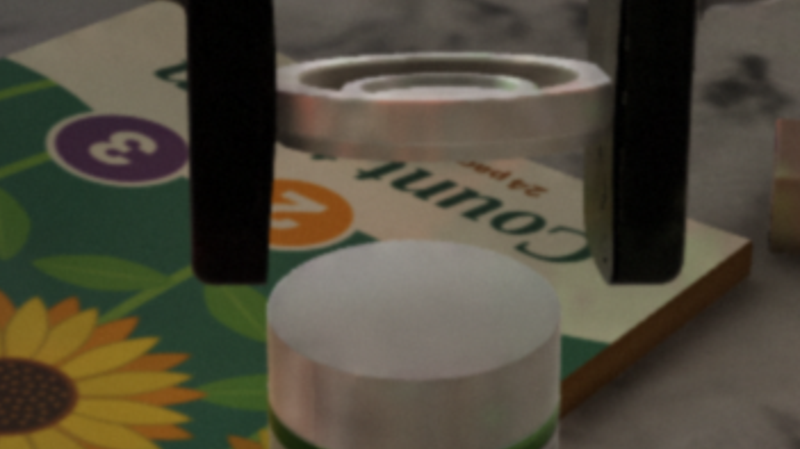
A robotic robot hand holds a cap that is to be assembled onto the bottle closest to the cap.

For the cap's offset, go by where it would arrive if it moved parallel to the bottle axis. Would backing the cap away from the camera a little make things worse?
No

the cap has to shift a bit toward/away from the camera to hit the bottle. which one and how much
away, 2.1 mm

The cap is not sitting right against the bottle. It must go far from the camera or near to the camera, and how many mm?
Far from the camera, by 2.1 mm.

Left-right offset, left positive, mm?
-2.1 mm

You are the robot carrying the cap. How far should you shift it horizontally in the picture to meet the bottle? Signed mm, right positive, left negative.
-2.1 mm

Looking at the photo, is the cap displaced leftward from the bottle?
No

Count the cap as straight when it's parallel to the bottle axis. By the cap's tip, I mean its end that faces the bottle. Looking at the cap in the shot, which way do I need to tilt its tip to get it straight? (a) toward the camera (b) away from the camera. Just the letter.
b

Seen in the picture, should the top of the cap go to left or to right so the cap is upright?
right

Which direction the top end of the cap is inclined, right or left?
It is inclined to the left.
